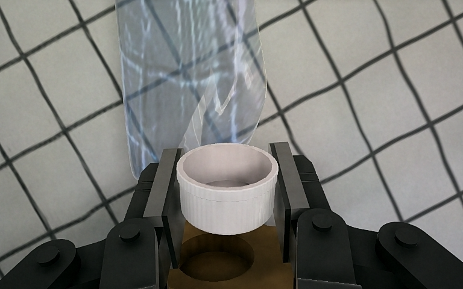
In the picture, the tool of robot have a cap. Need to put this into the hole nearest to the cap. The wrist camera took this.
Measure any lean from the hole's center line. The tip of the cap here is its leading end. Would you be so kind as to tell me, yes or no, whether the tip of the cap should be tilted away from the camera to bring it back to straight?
No

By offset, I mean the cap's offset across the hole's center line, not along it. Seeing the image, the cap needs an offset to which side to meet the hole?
The left

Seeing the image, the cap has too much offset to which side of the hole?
The right

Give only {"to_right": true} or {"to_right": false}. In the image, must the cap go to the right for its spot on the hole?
{"to_right": false}

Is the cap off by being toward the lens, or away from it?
Toward the lens, 14.7 mm.

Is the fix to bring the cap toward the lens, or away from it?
Away from the lens, 14.7 mm.

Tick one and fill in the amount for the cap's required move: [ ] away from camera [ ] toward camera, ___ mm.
Away from camera, 14.7 mm
